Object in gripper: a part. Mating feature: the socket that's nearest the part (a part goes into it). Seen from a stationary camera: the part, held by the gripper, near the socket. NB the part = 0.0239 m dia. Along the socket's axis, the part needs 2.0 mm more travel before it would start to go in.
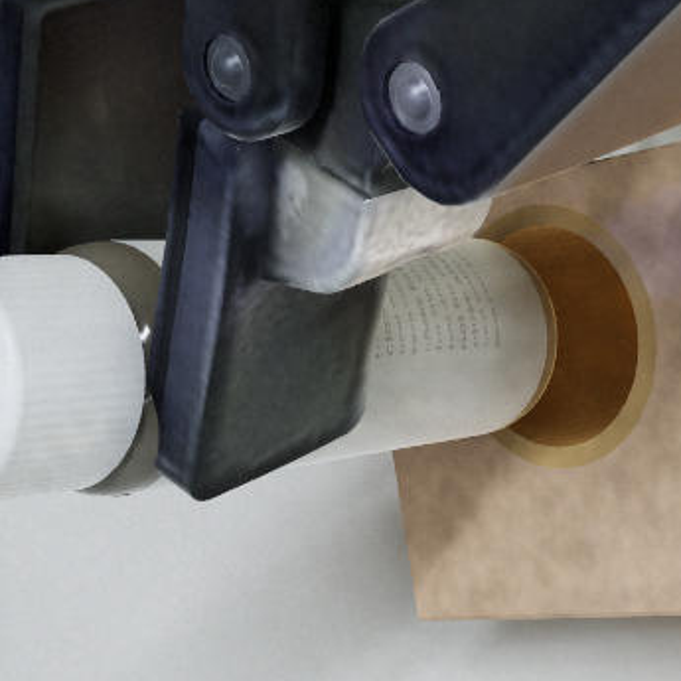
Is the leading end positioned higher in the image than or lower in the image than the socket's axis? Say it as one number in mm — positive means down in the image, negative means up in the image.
-1.6
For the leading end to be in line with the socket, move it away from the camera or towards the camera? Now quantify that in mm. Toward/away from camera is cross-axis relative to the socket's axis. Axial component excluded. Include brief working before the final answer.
Leading end at (484, 334), socket at (548, 336)
Gap along the axis ≈ 2.0 mm
Pushed straight in, it lands at (494, 332)
Its miss has a component of 51.8 px away from the camera
Scale that way ≈ 6.27 px/mm
Offset = 51.8 / 6.27 = 8.3 mm
Final answer: 8.3 mm towards
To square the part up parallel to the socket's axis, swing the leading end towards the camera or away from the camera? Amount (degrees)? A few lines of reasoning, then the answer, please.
If it were straight, the part would be seen about 41° from end-on
It's seen about 37° from end-on
Its rear end leans 41 - 37 = 4° towards the camera, so its leading end points away from the camera
Final answer: 4° towards
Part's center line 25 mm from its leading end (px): (348, 346)
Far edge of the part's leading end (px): (410, 347)
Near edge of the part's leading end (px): (561, 321)
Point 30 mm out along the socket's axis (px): (372, 369)
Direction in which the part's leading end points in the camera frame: [0.52, -0.01, 0.85]
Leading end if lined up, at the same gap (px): (537, 338)
